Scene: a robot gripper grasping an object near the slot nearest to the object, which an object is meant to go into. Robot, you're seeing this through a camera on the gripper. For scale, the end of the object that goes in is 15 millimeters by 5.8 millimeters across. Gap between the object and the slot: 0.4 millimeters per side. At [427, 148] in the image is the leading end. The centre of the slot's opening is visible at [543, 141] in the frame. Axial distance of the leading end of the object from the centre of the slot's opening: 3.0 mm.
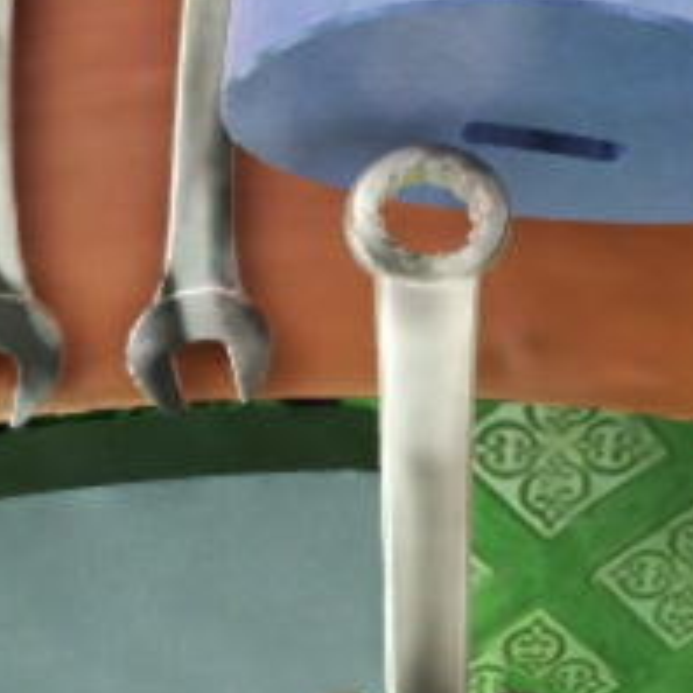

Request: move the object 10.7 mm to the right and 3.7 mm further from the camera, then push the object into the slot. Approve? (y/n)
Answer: No. Tilt the object's rear end 4° to the left, pivoting on its leading end. Then make that move, and guide it straight in.
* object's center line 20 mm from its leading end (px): [427, 342]
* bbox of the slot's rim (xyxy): [456, 119, 633, 163]
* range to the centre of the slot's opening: 9.9 cm
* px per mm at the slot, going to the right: 10.5
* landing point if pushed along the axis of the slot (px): [430, 121]
